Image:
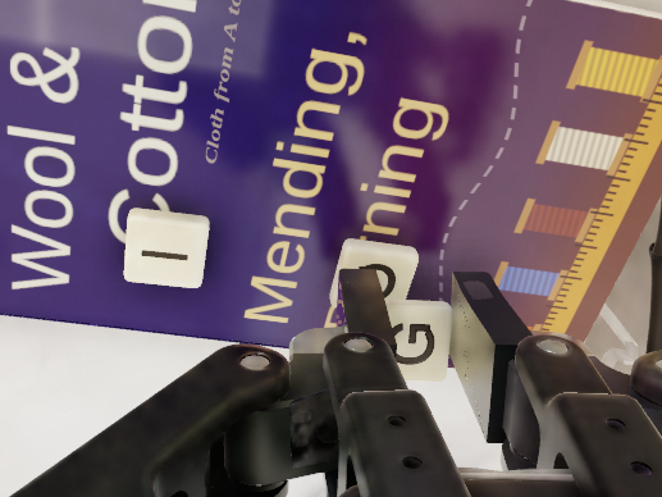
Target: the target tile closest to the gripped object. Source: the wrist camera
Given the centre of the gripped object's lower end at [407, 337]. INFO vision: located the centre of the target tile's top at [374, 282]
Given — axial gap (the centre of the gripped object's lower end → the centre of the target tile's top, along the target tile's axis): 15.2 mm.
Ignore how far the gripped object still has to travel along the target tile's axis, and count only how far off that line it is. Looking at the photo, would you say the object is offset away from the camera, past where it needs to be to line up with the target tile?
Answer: Yes
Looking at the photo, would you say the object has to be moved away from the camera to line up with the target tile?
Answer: No
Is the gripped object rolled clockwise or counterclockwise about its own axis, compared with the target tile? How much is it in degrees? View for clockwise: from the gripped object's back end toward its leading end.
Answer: Counterclockwise, 8 degrees
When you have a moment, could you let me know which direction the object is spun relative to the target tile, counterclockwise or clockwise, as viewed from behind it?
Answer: Counterclockwise
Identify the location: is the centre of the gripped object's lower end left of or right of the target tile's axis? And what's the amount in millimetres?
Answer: Right, 3.9 mm
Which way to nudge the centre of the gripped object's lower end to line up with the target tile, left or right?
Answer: Left
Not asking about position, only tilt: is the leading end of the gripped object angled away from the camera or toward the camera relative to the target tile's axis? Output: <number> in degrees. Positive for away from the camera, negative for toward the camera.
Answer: 19
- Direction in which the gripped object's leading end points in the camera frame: [-0.01, -0.24, 0.97]
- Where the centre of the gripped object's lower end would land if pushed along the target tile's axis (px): [395, 300]
